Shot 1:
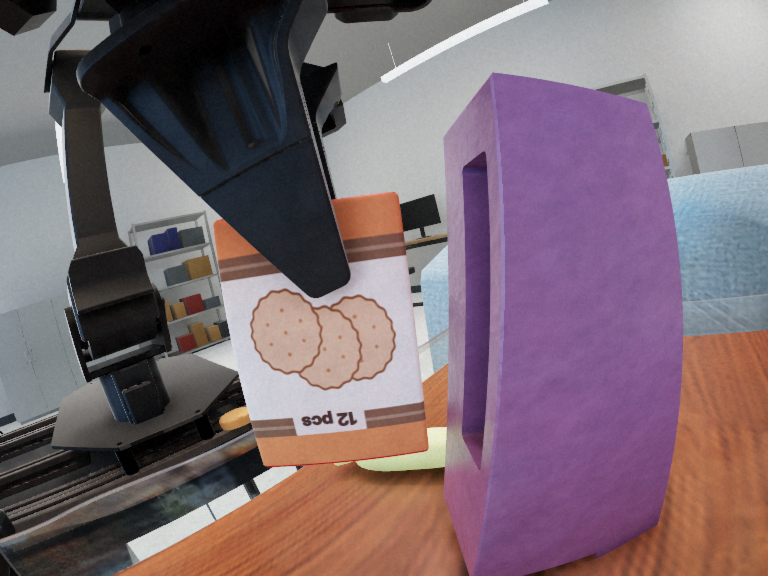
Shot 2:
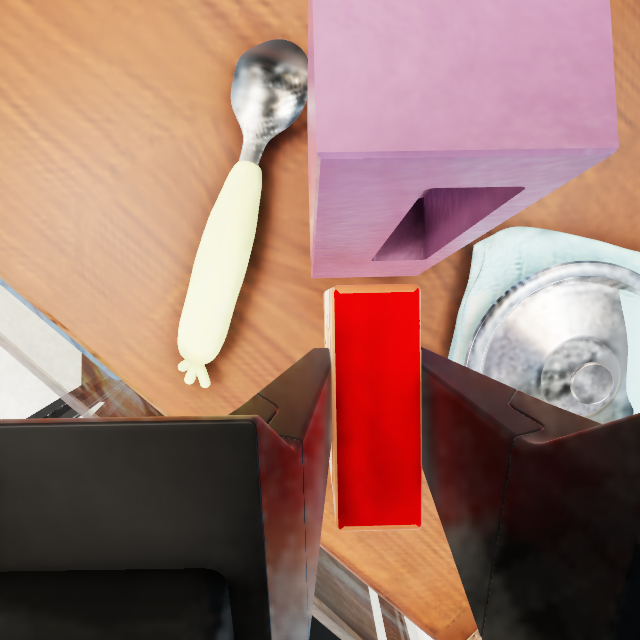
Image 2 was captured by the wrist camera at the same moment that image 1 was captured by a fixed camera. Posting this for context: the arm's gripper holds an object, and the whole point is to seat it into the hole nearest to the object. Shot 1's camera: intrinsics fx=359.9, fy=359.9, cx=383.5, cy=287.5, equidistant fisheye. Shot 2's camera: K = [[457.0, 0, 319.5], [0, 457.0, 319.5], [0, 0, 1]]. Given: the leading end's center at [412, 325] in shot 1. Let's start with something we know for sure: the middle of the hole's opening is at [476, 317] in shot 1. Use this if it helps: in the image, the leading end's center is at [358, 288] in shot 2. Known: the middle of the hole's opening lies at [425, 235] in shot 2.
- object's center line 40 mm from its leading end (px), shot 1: [271, 344]
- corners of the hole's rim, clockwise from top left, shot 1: [462, 167], [485, 149], [480, 472], [461, 435]
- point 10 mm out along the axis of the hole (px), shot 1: [434, 320]
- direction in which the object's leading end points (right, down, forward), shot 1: [0.99, -0.14, 0.03]
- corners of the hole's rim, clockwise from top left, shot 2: [425, 188], [528, 186], [425, 259], [370, 261]
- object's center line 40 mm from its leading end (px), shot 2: [360, 434]
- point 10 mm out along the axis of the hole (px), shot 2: [427, 273]
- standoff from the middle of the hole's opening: 12.8 mm
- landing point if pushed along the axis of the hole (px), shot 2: [356, 240]
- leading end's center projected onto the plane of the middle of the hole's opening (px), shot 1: [457, 323]

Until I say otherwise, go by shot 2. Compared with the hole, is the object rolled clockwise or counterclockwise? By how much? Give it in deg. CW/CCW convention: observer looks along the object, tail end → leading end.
counterclockwise, 1 deg

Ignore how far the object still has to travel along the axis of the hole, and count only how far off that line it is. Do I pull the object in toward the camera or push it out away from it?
Pull it in toward the camera, 1.7 mm.

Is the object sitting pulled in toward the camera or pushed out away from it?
Pushed out away from the camera, 1.7 mm.

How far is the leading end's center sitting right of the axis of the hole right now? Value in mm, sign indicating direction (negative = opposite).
-18.0

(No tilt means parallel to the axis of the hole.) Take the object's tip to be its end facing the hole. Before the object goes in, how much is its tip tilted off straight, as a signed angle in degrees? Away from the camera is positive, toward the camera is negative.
-6°

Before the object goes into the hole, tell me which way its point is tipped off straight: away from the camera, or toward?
Toward

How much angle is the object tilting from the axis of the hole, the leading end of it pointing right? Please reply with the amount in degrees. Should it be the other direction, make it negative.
1

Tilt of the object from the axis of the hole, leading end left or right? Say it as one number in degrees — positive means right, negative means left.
1

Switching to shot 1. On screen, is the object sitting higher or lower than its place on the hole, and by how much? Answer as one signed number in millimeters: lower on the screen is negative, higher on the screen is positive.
-1.1 mm

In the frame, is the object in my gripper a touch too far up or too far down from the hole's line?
down

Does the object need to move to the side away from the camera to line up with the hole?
No

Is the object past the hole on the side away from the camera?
Yes
